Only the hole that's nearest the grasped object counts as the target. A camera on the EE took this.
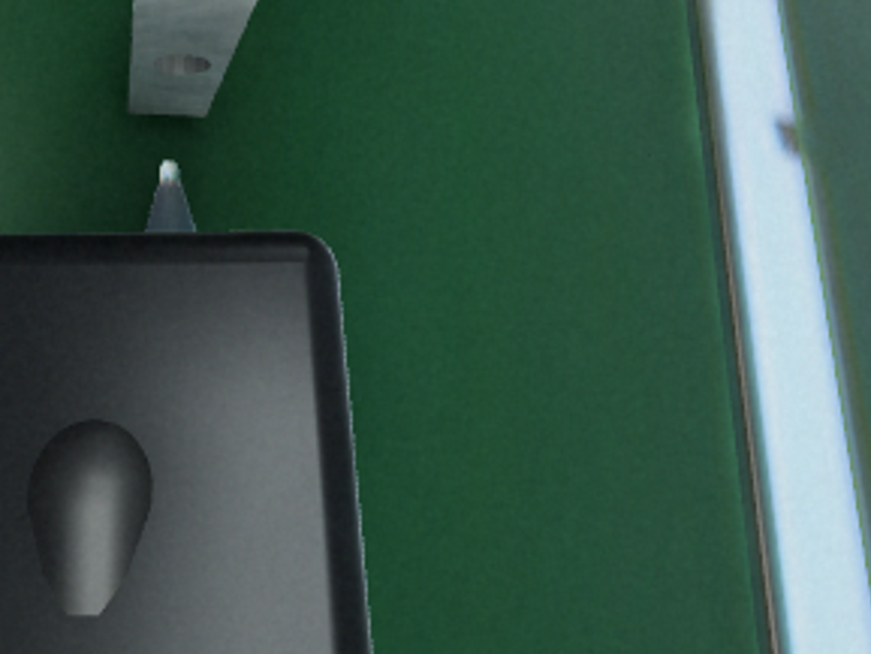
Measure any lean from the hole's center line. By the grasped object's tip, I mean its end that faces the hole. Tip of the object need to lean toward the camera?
No
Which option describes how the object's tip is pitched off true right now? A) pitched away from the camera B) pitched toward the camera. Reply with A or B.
B
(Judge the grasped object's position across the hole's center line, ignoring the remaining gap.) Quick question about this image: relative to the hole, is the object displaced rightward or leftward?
It's displaced leftward.
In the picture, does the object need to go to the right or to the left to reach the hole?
It needs to go to the right.
